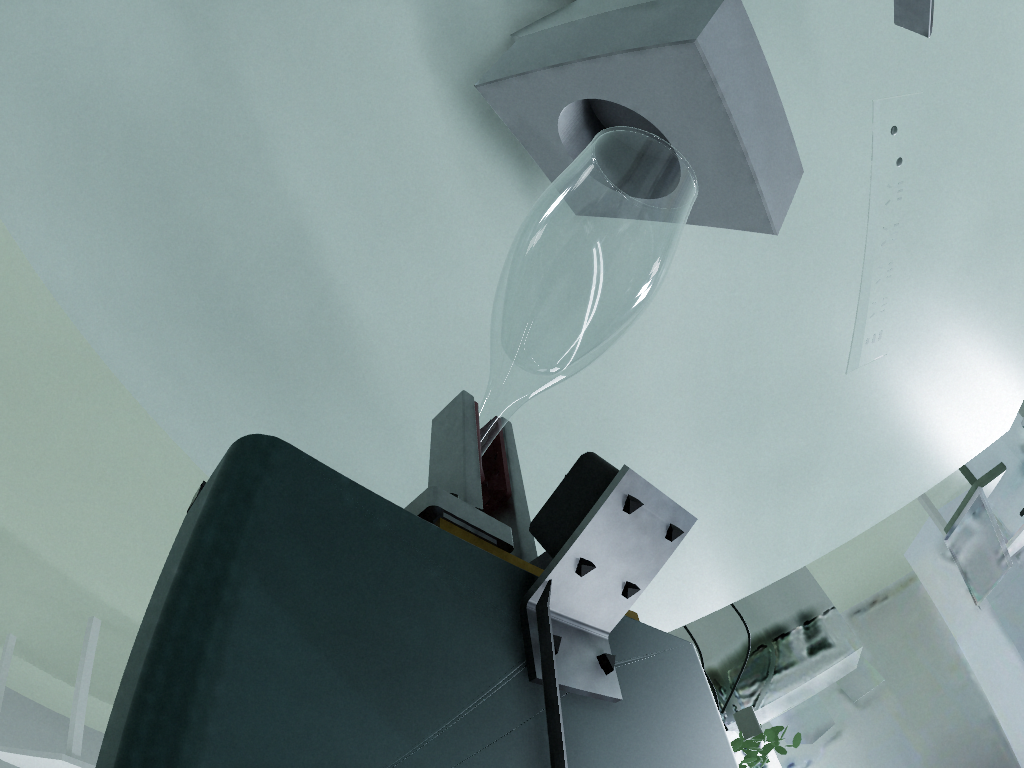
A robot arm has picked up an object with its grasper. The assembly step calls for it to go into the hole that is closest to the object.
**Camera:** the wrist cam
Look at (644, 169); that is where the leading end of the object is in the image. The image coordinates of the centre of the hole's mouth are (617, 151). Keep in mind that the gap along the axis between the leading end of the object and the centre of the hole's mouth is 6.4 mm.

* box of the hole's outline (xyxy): [558, 99, 680, 198]
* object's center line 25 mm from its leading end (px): (617, 212)
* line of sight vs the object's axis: 53.6 degrees
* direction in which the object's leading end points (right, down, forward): [0.52, -0.84, 0.16]
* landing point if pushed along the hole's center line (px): (650, 159)

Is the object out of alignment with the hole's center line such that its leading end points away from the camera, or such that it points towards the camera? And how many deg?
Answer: 0.4 degrees away

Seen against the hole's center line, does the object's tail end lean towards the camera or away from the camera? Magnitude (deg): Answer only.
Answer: 0.4 degrees towards

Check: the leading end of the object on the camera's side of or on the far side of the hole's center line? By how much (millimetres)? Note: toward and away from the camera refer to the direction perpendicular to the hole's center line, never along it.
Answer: 8.3 mm to the camera's side

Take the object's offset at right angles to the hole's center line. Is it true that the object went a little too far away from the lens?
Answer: No

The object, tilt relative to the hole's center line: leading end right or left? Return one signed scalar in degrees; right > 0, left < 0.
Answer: -0.4
